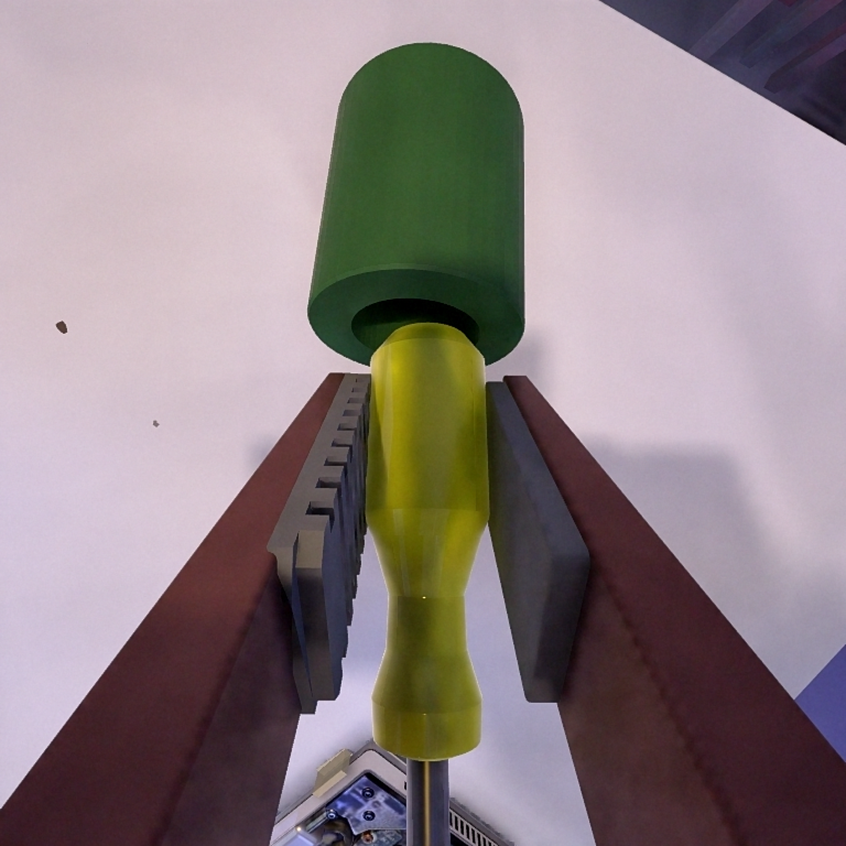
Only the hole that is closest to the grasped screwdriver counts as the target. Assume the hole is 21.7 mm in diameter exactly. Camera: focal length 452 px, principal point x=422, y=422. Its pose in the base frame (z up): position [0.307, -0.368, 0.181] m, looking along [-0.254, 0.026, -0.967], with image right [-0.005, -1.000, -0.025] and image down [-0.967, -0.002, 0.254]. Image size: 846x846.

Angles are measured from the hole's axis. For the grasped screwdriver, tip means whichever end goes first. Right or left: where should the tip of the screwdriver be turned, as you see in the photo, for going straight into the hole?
right

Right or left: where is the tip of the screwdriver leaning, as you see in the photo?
left

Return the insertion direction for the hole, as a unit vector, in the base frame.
[0.85, -0.05, -0.53]

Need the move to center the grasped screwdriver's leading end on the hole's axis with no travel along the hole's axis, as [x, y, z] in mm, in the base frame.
[0.2, 2.0, 0.2]

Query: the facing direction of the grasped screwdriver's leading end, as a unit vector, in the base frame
[0.84, 0.01, -0.54]

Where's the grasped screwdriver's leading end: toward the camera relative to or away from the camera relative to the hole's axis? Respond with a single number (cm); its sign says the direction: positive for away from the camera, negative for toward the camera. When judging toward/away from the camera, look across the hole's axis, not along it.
0.0

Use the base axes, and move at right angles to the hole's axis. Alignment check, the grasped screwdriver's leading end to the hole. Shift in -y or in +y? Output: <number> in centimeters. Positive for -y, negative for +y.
-0.2

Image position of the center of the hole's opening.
x=415, y=333

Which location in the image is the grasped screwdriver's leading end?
x=427, y=341

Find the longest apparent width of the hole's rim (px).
129

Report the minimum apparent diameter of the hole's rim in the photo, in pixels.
62

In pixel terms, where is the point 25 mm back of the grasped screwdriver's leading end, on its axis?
x=427, y=488

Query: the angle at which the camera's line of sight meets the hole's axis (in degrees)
62

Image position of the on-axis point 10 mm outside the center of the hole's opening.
x=411, y=388

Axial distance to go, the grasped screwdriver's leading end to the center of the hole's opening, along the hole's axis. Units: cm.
0.1 cm

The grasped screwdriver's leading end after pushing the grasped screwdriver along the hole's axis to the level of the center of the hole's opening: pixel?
x=427, y=335
